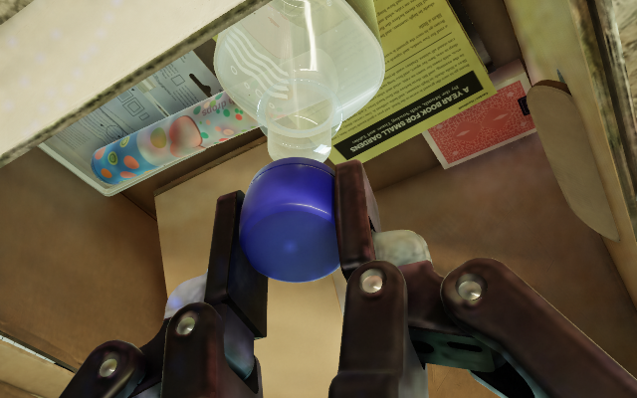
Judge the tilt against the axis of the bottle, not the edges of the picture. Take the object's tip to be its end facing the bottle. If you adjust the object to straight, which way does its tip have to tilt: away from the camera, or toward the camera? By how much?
Toward the camera, 8.5 degrees
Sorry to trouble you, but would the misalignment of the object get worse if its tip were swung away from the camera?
Yes
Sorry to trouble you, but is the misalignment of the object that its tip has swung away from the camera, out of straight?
Yes
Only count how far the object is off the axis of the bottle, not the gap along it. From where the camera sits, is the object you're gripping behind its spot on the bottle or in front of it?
In front
